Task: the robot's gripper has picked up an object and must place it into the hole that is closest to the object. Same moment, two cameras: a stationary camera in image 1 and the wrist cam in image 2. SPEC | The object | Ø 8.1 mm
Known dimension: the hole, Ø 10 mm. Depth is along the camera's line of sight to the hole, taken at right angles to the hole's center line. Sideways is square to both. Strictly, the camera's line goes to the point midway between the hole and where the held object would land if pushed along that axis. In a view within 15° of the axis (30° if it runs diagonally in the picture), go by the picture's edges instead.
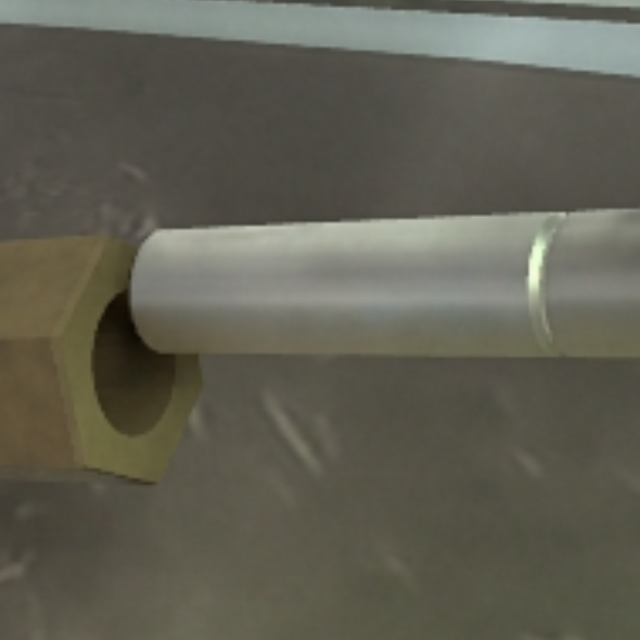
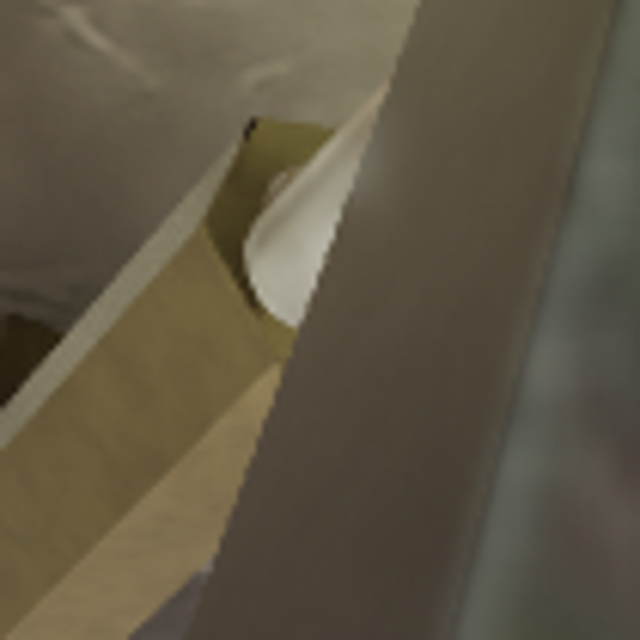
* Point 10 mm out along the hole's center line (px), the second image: (409, 157)
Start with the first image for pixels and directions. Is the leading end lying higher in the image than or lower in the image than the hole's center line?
Higher
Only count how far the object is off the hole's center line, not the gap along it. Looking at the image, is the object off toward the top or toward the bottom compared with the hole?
It's off toward the top of the image.
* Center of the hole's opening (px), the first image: (134, 362)
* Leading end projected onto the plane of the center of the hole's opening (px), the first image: (132, 292)
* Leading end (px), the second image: (300, 272)
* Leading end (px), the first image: (154, 291)
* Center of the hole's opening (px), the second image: (331, 239)
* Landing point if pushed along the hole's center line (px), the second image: (288, 285)
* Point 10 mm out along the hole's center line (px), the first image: (277, 360)
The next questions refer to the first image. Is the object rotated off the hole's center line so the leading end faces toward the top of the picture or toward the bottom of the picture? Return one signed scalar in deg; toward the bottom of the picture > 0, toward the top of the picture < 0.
-1
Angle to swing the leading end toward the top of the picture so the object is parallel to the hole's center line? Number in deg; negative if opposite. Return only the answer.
-1
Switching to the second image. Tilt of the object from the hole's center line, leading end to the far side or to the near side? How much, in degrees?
Near side, 1°
